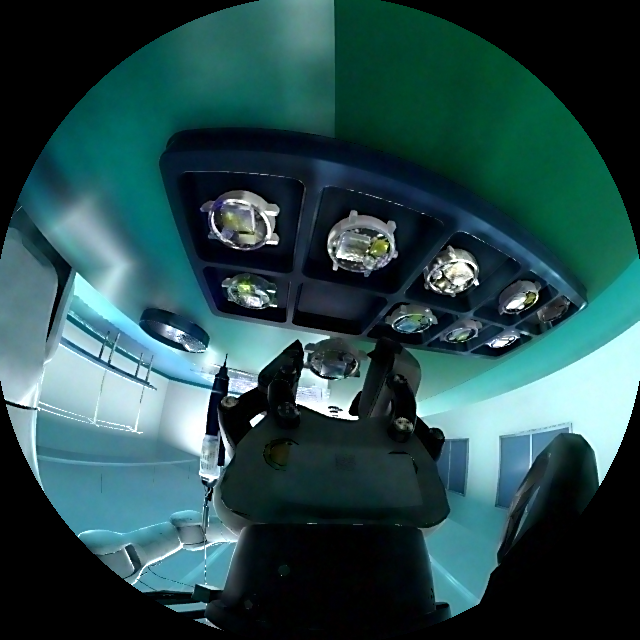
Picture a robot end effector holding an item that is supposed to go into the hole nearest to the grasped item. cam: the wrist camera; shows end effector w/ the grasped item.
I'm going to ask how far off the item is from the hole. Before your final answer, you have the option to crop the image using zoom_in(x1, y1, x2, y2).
zoom_in(270, 240, 440, 410)
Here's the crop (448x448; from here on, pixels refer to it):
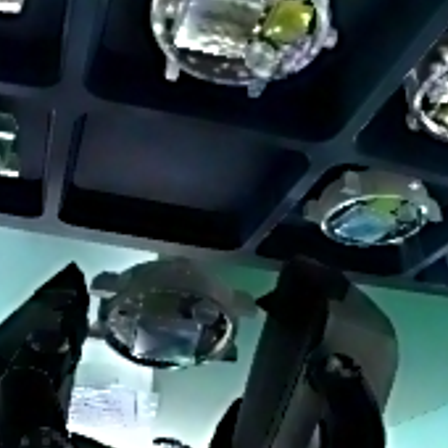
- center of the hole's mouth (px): [172, 193]
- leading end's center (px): [169, 303]
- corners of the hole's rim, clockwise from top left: [78, 107], [318, 156], [236, 252], [57, 222]
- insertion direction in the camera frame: [0.09, -0.88, 0.47]
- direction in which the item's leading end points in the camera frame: [0.09, -0.64, 0.76]
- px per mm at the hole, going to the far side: 1.7
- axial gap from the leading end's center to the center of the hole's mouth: 32.1 mm
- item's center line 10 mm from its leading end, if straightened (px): [166, 339]
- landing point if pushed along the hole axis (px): [176, 200]
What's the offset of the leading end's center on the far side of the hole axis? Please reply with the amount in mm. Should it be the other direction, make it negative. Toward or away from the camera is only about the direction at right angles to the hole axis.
4.0
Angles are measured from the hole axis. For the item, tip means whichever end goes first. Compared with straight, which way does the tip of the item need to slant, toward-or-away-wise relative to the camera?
Toward the camera
